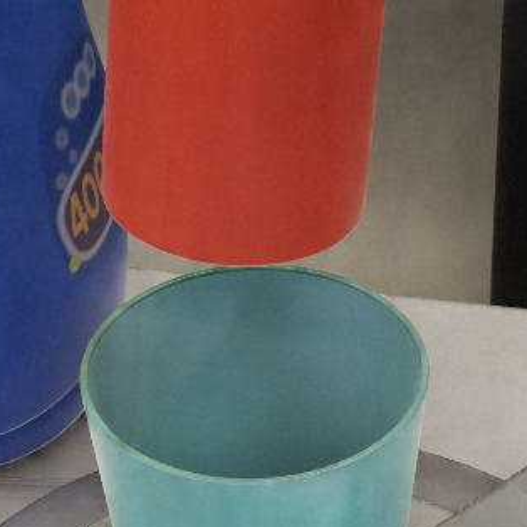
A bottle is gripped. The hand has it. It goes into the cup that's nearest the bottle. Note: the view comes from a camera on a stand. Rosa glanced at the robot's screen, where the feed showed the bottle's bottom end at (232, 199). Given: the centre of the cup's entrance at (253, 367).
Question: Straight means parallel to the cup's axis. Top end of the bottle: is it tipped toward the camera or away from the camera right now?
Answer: away
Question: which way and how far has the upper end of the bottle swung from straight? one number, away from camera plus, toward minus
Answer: +4°
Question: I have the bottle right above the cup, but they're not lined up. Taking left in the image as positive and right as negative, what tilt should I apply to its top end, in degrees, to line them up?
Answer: 6°
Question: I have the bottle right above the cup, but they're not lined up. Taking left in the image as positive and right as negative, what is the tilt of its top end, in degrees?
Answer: -6°
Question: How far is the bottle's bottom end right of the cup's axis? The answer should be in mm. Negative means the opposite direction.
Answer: -2
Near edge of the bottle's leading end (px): (236, 270)
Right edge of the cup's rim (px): (421, 360)
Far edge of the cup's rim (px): (249, 267)
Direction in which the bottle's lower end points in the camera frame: [-0.05, 0.81, 0.59]
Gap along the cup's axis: 29 mm
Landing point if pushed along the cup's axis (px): (240, 369)
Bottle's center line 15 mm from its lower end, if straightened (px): (228, 103)
